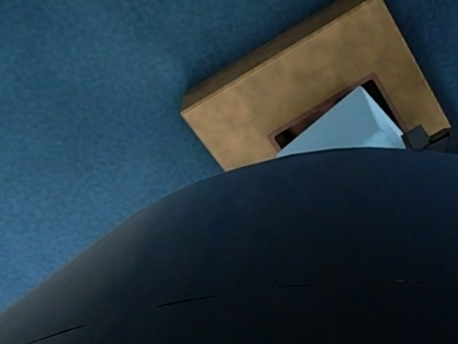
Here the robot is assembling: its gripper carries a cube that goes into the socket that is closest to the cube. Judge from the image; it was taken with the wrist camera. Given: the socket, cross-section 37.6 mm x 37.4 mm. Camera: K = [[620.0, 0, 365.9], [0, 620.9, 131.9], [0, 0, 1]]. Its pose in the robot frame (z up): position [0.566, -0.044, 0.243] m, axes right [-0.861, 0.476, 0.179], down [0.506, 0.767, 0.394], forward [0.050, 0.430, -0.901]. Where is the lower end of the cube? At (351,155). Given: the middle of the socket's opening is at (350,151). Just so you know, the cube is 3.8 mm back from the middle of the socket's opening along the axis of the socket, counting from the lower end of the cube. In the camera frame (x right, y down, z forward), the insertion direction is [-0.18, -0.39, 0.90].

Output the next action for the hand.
Turn the cube 9.9° clockwise, as seen from its tail end. Then guide it straight in.
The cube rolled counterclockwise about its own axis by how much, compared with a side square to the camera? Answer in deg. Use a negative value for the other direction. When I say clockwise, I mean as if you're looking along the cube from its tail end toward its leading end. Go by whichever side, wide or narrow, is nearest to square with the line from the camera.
23.1
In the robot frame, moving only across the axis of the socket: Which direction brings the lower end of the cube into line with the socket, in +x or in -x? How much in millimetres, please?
0.1 mm -x
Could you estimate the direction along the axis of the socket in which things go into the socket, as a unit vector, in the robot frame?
[0.00, 0.00, -1.00]
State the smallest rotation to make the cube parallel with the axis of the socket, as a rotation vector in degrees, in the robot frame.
[-1, -1, 0]
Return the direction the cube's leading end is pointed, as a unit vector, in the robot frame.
[-0.01, 0.02, -1.00]
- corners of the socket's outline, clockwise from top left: (273,137), (372,78), (422,164), (330,218)
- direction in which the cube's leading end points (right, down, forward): [-0.16, -0.39, 0.91]
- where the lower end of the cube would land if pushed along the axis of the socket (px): (350,151)
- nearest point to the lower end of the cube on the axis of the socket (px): (352,156)
